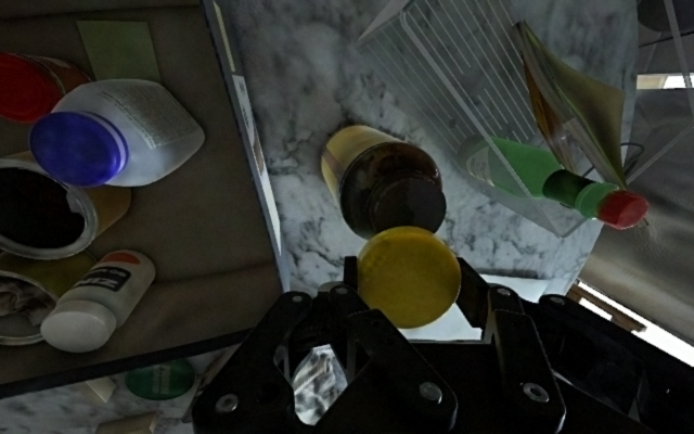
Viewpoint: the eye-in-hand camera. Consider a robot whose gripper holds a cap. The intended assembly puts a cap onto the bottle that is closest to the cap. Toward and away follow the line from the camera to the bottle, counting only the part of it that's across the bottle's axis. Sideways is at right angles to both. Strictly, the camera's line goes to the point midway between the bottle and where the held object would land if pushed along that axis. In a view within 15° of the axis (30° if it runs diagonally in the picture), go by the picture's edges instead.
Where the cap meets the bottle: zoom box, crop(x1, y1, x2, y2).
crop(280, 120, 530, 370)
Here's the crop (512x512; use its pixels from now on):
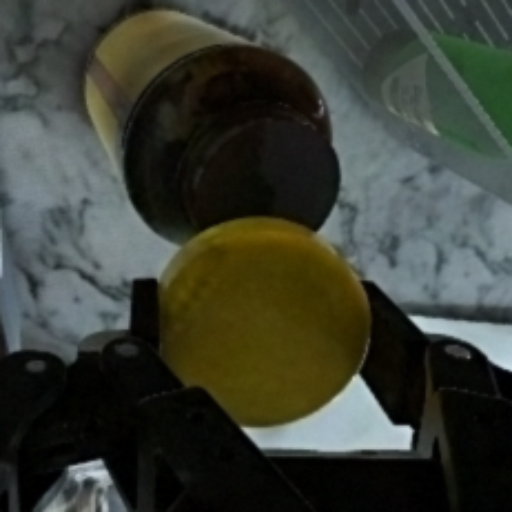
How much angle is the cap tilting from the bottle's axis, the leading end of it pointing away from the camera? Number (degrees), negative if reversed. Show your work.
If it were straight, the cap would be seen about 43° from end-on
It's seen about 29° from end-on
Its tail end leans 43 - 29 = 14° towards the camera, so its leading end points away from the camera
Answer: +14
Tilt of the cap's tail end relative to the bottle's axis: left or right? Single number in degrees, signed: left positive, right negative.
+5
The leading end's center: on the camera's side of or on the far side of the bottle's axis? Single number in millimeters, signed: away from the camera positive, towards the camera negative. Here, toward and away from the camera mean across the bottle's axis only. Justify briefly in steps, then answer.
Leading end at (252, 311), bottle at (269, 196)
Gap along the axis ≈ 30.5 mm
Pushed straight on, it lands at (216, 257)
Its miss has a component of 15.0 px away from the camera
Scale that way ≈ 2.54 px/mm
Offset = 15.0 / 2.54 = 5.9 mm
Answer: +5.9
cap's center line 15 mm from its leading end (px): (262, 339)
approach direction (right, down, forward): [-0.21, -0.41, 0.89]
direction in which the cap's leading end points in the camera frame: [0.03, -0.28, 0.96]
